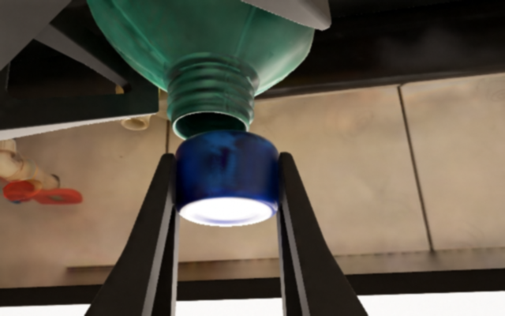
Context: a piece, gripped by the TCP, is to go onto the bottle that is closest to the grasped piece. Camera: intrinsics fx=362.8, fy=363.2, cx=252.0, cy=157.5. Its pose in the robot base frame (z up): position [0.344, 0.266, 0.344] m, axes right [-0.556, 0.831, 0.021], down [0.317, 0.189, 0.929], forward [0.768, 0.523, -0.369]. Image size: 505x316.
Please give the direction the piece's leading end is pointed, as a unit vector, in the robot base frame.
[0.07, 0.04, -1.00]

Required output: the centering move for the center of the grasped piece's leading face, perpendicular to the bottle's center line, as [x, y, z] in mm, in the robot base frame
[3.4, -4.9, 0.0]

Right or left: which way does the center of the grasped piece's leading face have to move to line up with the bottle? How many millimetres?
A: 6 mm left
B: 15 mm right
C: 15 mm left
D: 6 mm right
A

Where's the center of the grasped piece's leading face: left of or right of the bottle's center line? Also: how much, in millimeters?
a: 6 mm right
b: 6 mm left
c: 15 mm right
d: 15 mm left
a

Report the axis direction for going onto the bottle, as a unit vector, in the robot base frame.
[0.00, 0.00, -1.00]

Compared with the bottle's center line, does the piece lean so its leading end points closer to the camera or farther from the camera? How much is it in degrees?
farther, 5°

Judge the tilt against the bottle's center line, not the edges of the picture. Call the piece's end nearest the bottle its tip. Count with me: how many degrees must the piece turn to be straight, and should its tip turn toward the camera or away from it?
5 degrees, toward the camera.

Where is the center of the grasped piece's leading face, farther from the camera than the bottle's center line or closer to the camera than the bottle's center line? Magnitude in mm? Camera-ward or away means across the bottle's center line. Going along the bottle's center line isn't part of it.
closer, 1 mm

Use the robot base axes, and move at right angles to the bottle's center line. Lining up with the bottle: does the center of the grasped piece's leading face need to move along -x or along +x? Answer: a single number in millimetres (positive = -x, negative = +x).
-3

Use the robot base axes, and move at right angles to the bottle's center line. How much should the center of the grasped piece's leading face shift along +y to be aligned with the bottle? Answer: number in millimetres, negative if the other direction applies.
-5
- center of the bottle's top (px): (210, 129)
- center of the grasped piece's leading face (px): (227, 155)
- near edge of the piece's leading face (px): (229, 128)
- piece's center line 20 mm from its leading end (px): (227, 212)
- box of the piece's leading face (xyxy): [175, 128, 278, 176]
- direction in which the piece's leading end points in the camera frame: [-0.03, -0.90, 0.44]
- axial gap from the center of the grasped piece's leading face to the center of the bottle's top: 10 mm
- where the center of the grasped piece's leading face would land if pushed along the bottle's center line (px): (227, 129)
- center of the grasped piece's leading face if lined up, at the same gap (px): (210, 155)
